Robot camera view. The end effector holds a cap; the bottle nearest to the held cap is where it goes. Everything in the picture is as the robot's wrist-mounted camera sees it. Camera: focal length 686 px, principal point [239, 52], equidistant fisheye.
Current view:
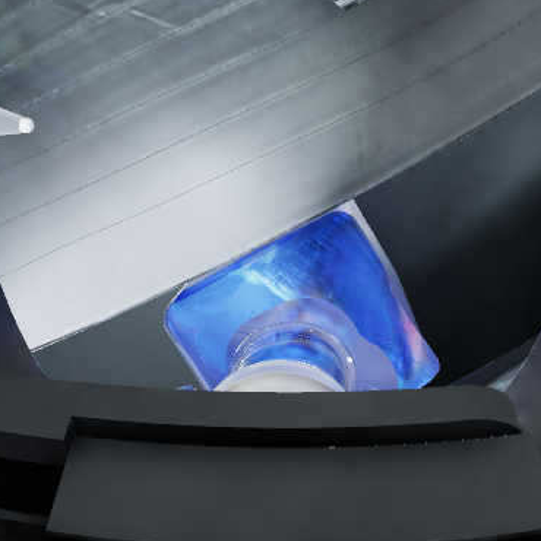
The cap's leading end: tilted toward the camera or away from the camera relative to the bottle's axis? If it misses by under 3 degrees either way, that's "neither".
Away
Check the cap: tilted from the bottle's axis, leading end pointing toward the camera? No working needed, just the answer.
No
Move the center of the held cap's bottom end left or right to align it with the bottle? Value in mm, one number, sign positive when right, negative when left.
0
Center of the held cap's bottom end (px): [278, 437]
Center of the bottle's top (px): [283, 413]
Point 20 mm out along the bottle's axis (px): [277, 447]
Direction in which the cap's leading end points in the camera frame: [0.05, 0.36, 0.93]
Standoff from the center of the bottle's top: 14 mm
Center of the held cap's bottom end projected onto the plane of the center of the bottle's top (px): [282, 414]
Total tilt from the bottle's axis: 17 degrees
